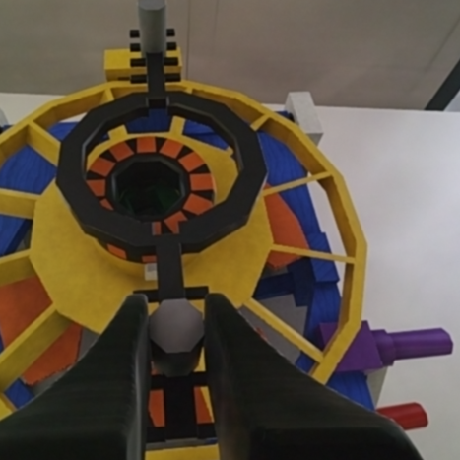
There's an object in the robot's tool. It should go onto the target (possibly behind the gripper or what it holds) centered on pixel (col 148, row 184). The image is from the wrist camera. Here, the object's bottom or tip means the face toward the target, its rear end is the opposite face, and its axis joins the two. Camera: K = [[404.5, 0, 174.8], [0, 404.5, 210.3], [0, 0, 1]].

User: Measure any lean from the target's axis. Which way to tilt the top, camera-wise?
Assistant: Toward the camera.

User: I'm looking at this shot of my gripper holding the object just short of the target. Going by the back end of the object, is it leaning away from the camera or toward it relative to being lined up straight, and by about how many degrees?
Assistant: Away from the camera, 3.8°

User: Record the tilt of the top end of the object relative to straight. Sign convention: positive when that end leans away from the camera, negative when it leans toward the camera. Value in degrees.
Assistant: 3.8°

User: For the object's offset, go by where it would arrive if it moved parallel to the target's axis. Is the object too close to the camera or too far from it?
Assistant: Too close

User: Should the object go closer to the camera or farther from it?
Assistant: Farther

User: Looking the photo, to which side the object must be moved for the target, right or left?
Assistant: Left

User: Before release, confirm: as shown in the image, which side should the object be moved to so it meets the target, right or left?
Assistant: Left

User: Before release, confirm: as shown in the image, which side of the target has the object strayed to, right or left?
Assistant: Right
